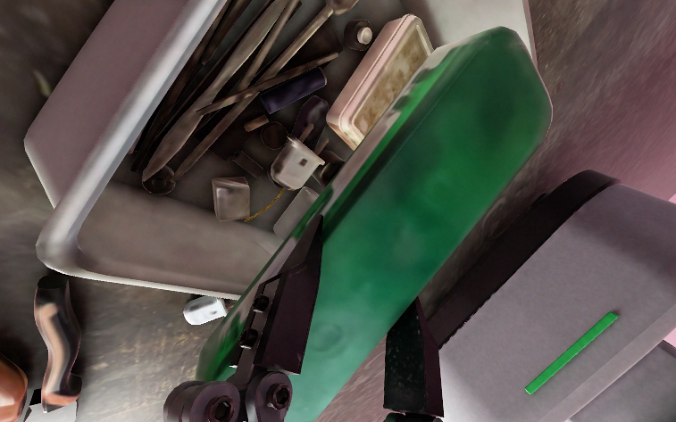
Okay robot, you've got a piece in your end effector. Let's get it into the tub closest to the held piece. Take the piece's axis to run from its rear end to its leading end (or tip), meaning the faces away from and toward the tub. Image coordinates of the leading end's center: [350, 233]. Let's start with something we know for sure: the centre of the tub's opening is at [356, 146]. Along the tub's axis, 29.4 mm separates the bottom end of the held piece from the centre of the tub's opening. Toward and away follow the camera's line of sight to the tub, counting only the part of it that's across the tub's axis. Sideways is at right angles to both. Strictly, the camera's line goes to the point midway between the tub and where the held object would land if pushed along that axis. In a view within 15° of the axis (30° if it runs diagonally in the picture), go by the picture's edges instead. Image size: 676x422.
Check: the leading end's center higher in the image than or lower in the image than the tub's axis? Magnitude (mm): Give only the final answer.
lower, 38 mm

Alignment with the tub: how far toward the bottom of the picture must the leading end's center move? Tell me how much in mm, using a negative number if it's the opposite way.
-38

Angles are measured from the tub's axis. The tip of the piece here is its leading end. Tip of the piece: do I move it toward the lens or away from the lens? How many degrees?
Toward the lens, 18°

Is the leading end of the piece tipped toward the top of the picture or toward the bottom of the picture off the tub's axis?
down

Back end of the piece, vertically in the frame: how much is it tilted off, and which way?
3°, up

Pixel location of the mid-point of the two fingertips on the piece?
[366, 245]

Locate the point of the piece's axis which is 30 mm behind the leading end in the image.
[372, 260]

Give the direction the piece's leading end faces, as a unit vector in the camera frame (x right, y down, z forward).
[-0.32, -0.34, 0.89]

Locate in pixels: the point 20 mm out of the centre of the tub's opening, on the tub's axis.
[375, 160]

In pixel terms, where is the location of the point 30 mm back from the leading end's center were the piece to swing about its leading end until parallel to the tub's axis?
[381, 270]

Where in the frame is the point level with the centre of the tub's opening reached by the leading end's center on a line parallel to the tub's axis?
[326, 205]
